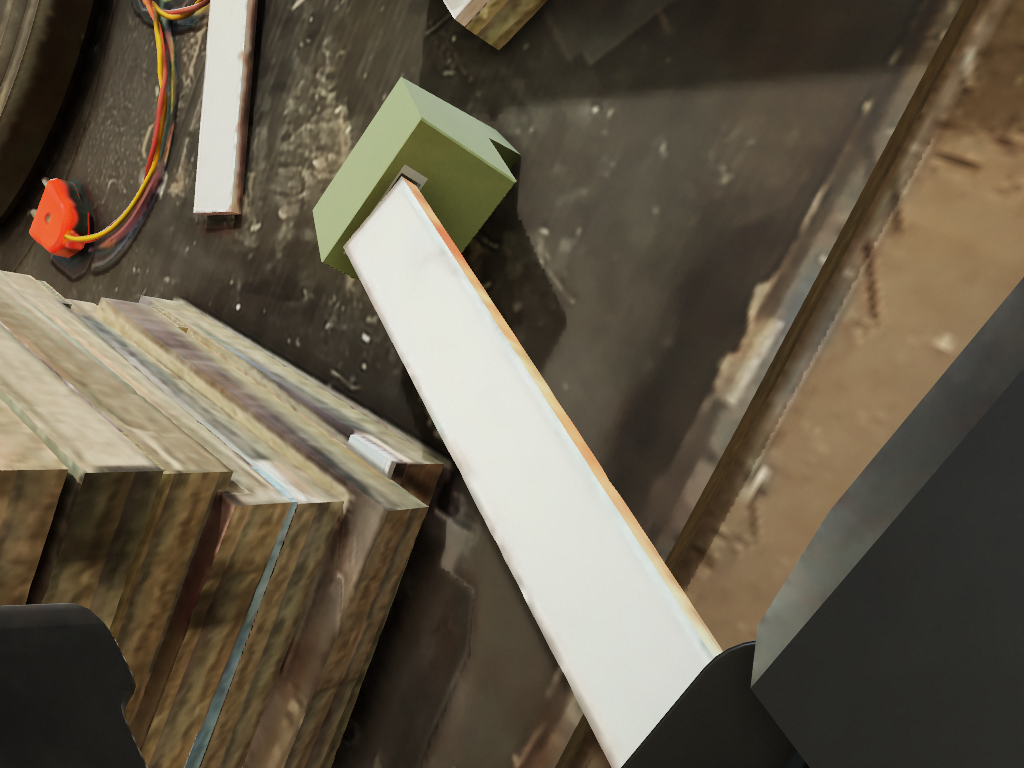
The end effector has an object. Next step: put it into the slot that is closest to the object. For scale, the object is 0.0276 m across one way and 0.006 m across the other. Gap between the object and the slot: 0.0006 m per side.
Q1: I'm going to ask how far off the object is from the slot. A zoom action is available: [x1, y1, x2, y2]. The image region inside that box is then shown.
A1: [210, 80, 590, 460]
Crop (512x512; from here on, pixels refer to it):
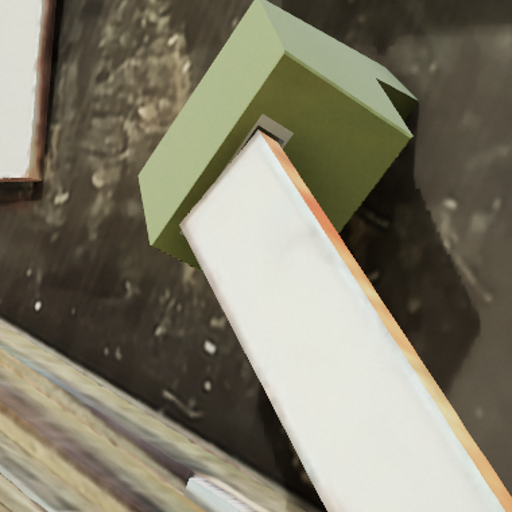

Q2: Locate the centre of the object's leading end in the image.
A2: (228, 183)

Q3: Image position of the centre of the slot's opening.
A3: (235, 183)

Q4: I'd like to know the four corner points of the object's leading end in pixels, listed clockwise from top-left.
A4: (258, 129), (277, 142), (199, 235), (178, 224)

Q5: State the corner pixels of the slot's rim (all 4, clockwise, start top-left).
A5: (258, 125), (284, 141), (214, 239), (188, 225)

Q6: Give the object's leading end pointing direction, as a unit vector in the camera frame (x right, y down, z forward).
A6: [-0.42, -0.68, 0.61]

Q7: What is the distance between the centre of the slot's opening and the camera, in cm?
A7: 26.4 cm

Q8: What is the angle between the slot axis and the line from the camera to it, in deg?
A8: 27°

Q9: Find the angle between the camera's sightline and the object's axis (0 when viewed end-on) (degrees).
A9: 38°

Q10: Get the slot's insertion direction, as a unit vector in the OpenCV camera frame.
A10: [-0.26, -0.59, 0.76]

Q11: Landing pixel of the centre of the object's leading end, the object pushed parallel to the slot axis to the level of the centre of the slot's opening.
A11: (221, 164)

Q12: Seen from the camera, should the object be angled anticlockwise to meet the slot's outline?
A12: Yes

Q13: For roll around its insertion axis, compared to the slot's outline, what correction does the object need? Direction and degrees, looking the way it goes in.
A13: Counterclockwise 5°

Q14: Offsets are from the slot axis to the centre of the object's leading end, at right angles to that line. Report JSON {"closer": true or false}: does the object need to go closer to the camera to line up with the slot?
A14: {"closer": false}

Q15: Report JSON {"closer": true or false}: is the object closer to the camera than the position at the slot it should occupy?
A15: {"closer": true}

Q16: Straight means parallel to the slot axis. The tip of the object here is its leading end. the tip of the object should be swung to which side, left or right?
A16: right

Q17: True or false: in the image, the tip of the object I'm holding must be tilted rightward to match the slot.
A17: True

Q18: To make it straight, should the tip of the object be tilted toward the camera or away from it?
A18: The tip should be tilted 11° away from the camera.
